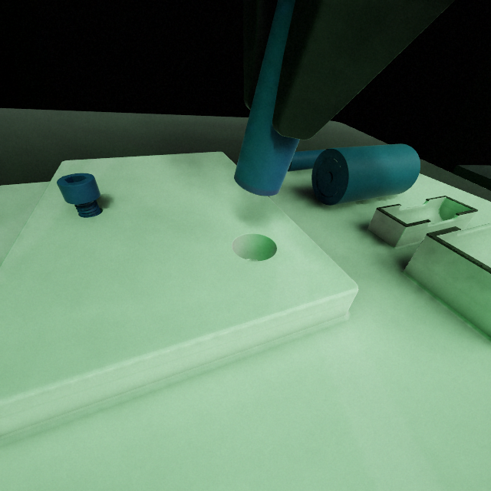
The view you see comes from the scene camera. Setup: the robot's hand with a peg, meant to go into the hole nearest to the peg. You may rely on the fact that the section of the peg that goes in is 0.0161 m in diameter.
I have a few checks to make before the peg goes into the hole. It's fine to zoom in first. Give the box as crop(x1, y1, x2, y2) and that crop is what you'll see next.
crop(160, 100, 340, 280)
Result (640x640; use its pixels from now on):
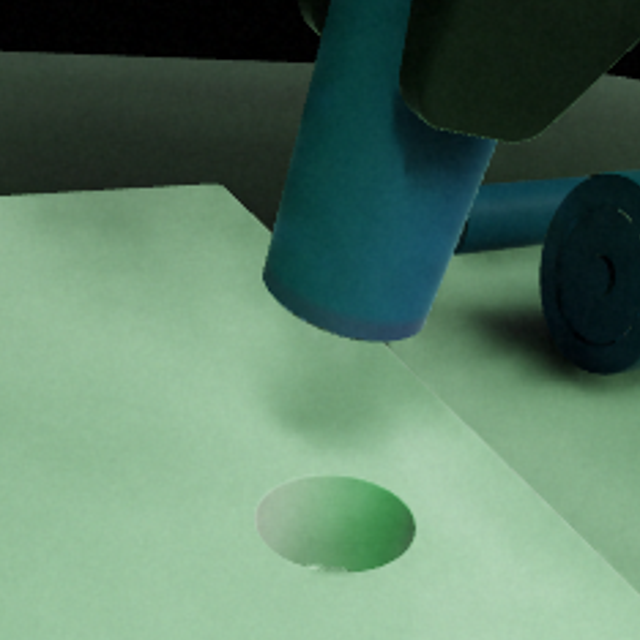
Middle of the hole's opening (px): (335, 519)
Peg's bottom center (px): (343, 300)
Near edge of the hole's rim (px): (331, 570)
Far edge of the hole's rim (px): (339, 474)
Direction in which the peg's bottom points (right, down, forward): [-0.26, 0.74, 0.62]
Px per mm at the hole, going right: 9.4
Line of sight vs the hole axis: 53°
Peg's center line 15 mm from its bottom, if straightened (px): (358, 131)
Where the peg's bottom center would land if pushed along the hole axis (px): (326, 490)

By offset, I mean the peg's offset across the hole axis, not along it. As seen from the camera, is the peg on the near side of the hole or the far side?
far

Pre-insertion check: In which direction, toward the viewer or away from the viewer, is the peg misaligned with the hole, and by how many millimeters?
Away from the viewer, 5 mm

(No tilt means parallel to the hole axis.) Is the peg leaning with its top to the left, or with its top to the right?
Top to the right

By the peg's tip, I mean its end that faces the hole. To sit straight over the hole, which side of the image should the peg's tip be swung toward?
Right

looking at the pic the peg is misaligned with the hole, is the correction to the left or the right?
to the right
